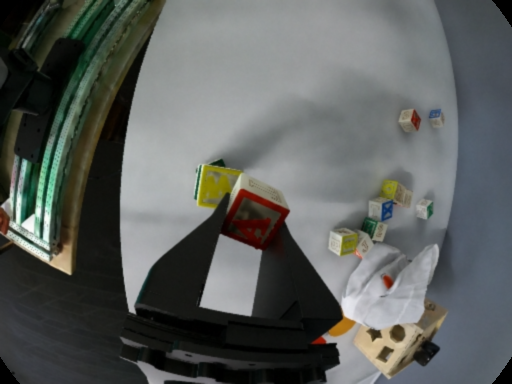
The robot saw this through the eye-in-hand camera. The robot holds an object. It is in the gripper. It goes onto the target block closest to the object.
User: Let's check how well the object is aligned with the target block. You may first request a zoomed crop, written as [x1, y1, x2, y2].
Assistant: [160, 140, 300, 280]
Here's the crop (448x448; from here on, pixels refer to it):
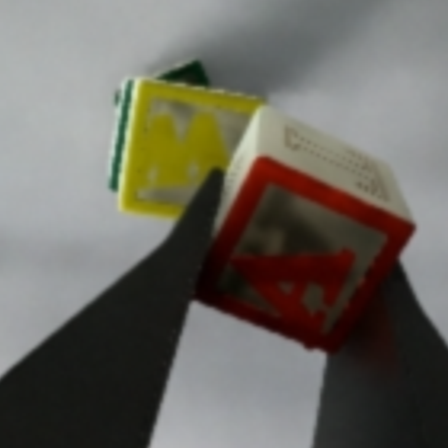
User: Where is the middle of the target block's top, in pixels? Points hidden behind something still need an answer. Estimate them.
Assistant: (194, 156)
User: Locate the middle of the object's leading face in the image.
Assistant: (294, 194)
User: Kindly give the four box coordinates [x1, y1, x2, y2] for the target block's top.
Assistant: [118, 78, 270, 229]
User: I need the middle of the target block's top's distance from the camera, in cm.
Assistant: 14.9 cm
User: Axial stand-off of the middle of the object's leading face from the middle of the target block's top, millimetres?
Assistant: Can't tell exactly from nearly end-on: probably 2 to 18 mm. A look from the side would help.
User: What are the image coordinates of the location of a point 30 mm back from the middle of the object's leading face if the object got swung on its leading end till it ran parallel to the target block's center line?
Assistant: (341, 226)
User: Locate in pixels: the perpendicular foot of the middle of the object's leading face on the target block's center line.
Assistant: (201, 164)
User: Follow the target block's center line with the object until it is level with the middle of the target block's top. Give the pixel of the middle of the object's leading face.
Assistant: (279, 183)
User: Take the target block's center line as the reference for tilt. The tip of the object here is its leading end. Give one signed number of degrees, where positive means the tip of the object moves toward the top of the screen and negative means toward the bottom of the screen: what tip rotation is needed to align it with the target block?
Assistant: -12
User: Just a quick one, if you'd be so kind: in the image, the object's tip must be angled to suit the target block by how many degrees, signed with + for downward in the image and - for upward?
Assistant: +12°
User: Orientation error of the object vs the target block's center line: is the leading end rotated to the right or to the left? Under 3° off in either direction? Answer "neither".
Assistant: Right
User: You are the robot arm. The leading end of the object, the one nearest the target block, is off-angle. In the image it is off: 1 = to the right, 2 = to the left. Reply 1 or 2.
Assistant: 1
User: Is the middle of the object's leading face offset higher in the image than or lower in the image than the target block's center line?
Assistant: Lower
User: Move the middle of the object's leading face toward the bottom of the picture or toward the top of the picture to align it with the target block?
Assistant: Up
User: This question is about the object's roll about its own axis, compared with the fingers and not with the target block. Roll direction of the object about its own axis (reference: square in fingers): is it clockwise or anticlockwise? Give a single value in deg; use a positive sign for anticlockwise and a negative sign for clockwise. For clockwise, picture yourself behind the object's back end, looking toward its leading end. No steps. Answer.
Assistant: -9
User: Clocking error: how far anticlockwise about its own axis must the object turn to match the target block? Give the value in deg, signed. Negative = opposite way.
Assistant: 14
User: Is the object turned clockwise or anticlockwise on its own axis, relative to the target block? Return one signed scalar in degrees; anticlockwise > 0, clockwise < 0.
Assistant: -14
